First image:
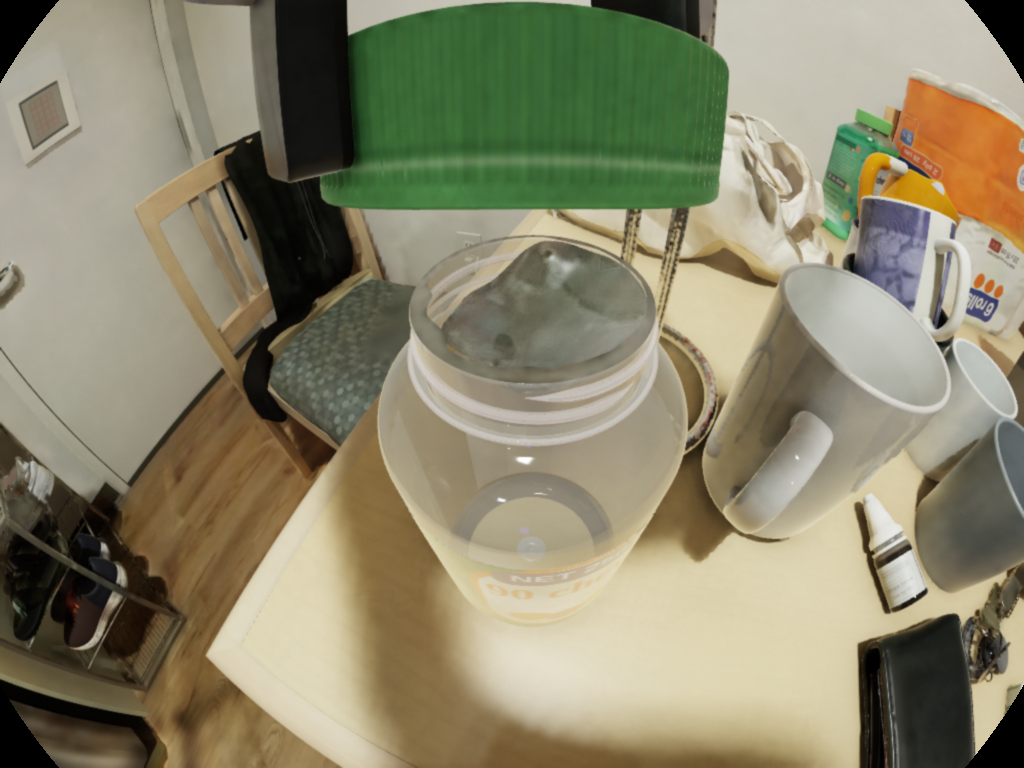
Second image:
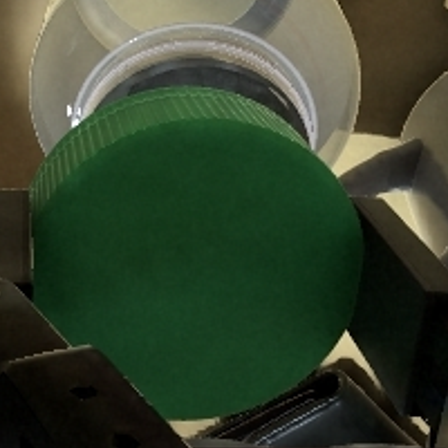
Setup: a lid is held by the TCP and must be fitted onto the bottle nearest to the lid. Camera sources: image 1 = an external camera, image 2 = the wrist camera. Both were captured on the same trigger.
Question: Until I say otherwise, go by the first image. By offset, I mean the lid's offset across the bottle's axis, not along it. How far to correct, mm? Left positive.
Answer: -2 mm
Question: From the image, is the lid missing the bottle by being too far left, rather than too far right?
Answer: Yes
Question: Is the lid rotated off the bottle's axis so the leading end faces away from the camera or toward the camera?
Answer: Toward
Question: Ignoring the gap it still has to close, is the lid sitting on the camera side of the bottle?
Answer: Yes
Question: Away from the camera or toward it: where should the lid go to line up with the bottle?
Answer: Away from it
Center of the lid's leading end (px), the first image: (519,172)
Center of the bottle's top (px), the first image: (532,291)
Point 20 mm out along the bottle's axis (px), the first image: (531,196)
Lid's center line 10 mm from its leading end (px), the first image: (519,109)
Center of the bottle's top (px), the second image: (192,162)
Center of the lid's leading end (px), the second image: (174,234)
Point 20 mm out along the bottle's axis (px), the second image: (194,212)
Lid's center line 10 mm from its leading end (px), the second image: (184,257)
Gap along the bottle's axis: 26 mm
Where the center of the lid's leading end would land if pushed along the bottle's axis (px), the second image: (173,168)
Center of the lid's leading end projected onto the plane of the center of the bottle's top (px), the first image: (523,303)
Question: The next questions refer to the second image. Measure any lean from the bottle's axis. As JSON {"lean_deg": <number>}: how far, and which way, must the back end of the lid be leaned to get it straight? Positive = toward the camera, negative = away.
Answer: {"lean_deg": -7}
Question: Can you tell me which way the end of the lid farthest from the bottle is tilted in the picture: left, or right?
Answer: Right
